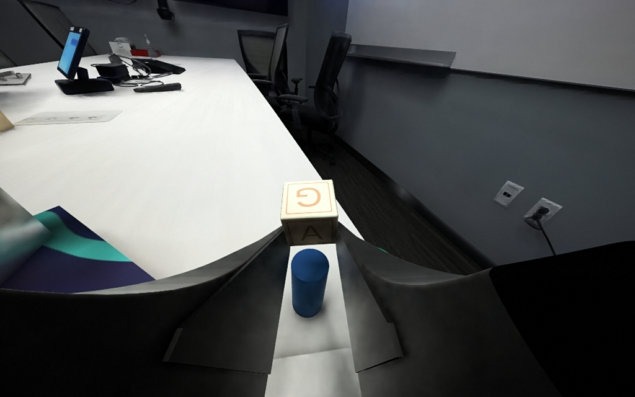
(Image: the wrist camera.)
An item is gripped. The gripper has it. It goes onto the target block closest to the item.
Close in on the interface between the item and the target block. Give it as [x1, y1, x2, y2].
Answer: [260, 140, 420, 300]
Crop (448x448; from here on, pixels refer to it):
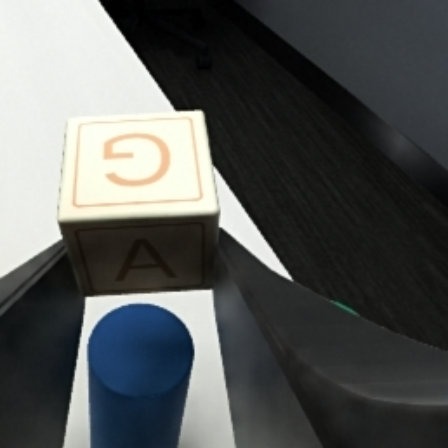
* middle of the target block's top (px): (141, 346)
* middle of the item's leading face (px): (146, 242)
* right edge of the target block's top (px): (195, 349)
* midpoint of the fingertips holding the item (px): (142, 243)
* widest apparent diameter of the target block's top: 108 px
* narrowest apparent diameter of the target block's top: 95 px
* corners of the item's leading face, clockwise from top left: (84, 200), (202, 193), (216, 291), (80, 300)
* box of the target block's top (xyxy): [87, 302, 194, 397]
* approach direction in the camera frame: [-0.07, 0.79, 0.62]
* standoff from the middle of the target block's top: 33 mm
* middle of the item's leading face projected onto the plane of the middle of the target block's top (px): (140, 326)
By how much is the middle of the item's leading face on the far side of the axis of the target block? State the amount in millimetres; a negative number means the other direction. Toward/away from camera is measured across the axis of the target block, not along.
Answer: 6
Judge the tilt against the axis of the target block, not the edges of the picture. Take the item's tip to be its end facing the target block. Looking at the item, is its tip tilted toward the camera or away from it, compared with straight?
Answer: away
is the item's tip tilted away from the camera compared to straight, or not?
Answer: yes
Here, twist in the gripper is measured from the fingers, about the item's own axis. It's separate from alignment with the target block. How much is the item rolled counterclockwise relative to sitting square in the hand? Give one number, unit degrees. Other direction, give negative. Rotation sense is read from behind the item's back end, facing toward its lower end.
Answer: 2
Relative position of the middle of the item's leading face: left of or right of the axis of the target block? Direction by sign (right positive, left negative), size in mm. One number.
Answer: -1
